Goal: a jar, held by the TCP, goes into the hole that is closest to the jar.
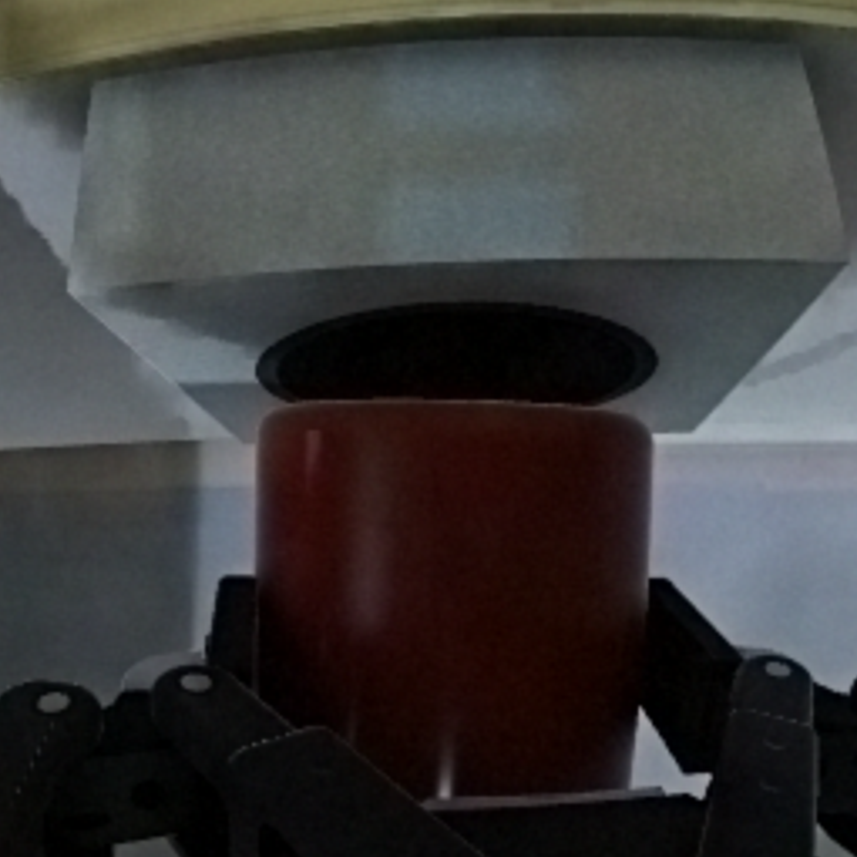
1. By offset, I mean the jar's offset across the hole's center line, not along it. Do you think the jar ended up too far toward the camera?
Yes
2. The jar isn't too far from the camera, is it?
No, it isn't.
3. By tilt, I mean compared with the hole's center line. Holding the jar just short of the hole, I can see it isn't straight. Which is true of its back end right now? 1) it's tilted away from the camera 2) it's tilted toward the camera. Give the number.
1
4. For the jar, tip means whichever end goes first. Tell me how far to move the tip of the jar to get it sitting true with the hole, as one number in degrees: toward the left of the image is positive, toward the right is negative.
3°
